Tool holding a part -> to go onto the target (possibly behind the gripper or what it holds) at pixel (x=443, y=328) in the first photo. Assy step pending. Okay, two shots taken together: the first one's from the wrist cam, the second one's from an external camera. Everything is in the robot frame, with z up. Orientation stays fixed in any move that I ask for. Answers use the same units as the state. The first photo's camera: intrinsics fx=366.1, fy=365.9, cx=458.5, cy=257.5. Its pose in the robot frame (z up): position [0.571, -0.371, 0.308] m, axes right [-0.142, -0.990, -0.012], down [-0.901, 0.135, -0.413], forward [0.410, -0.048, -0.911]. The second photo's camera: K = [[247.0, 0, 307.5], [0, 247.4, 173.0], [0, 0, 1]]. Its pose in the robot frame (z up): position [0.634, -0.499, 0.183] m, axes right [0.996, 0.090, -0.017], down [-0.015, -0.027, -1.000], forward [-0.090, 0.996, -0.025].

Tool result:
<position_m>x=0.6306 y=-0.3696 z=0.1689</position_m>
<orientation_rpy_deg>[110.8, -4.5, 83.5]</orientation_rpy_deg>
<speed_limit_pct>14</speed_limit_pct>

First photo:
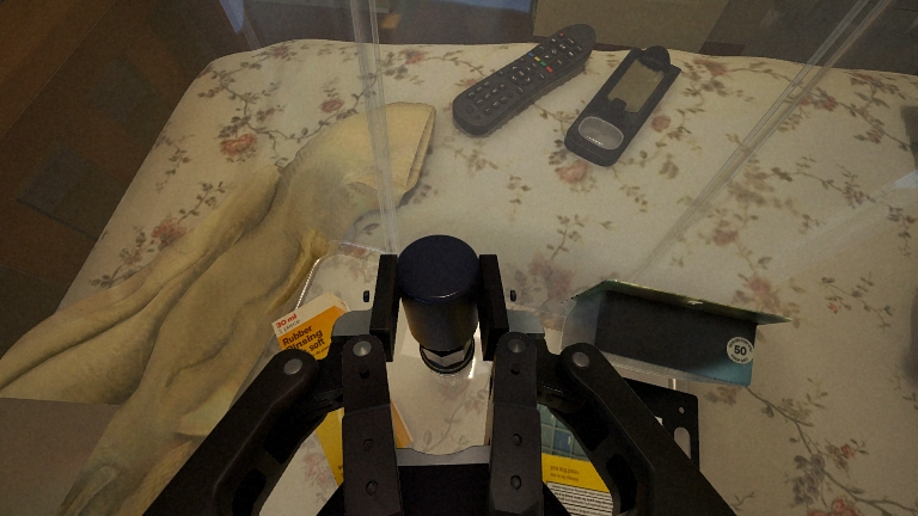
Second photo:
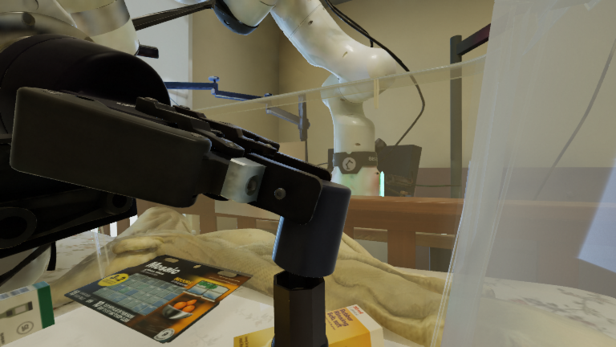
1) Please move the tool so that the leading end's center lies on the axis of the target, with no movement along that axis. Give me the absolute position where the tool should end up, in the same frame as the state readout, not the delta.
x=0.6277 y=-0.3689 z=0.1689
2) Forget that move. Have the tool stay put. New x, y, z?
x=0.6306 y=-0.3696 z=0.1689
